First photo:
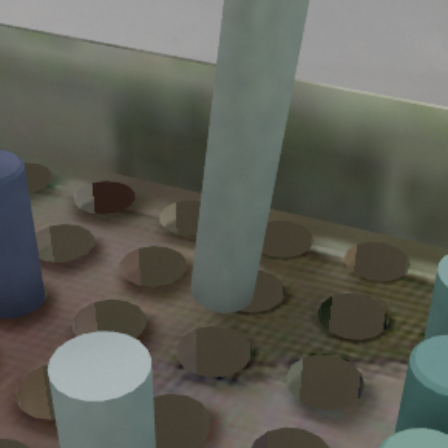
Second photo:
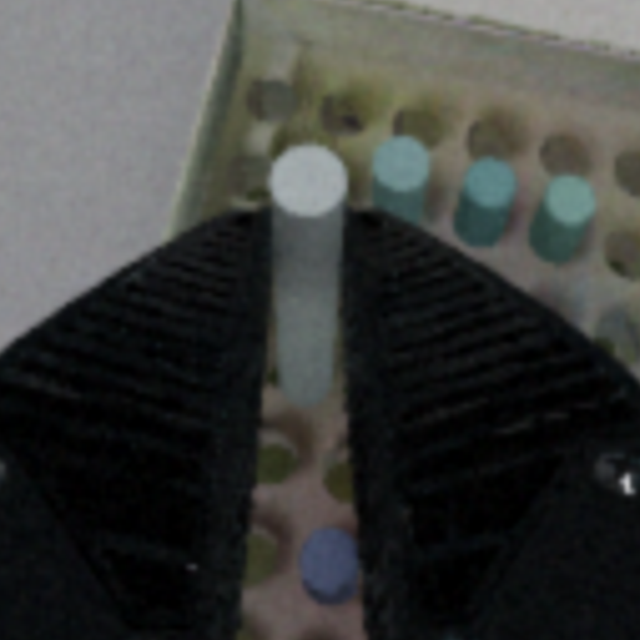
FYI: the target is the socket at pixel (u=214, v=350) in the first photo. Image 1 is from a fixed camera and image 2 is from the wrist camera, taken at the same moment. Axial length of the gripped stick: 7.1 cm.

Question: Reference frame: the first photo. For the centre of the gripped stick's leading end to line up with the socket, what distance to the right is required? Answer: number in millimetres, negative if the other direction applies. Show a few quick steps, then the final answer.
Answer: Lower end at (221, 294), socket at (214, 350)
Gap along the axis ≈ 0.8 mm
Pushed straight in, it lands at (221, 299)
Its miss has a component of 7.3 px to the right
Scale that way ≈ 8.25 px/mm
Offset = 7.3 / 8.25 = 0.9 mm
Answer: -0.9
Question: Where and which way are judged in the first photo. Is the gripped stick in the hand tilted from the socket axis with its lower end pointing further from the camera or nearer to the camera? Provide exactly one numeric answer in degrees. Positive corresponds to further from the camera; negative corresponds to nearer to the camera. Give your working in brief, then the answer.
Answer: Lower end at (221, 294)
30 mm back along its center line: (255, 75)
If it were straight, that would be at (224, 68)
The difference has a component of 4.7 px nearer to the camera
At about 4.11 px/mm, that's 4.7 / 4.11 = 1.1 mm
Its rear end leans asin(1.1 / 30) = 2° that way, so its lower end points further from the camera
Answer: 2
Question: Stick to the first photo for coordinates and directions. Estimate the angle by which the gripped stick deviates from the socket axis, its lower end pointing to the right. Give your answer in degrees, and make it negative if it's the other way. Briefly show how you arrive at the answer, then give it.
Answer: Lower end at (221, 294)
30 mm back along its center line: (255, 75)
If it were straight, that would be at (224, 68)
The difference has a component of 31.1 px to the right
At about 9.66 px/mm, that's 31.1 / 9.66 = 3.2 mm
Its rear end leans asin(3.2 / 30) = 6° that way, so its lower end points to the left
Answer: -6
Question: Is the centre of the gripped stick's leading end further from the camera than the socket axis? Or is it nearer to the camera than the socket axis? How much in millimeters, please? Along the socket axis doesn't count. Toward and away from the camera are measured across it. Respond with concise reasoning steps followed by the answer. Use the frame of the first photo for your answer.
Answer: Lower end at (221, 294), socket at (214, 350)
Gap along the axis ≈ 0.8 mm
Pushed straight in, it lands at (221, 299)
Its miss has a component of 51.4 px further from the camera
Scale that way ≈ 5.35 px/mm
Offset = 51.4 / 5.35 = 9.6 mm
Answer: 9.6 mm further
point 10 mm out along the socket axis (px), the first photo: (214, 283)
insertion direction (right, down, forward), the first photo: [-0.04, 0.78, 0.62]
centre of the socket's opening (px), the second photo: (369, 377)
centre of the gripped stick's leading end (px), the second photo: (305, 381)
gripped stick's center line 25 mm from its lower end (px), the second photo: (306, 323)
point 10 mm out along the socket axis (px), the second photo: (370, 363)
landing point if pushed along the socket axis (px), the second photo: (305, 382)
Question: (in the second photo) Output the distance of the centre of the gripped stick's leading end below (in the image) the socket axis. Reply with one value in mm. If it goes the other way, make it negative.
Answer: 0.9
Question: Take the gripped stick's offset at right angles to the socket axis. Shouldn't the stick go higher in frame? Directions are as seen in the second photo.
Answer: Yes
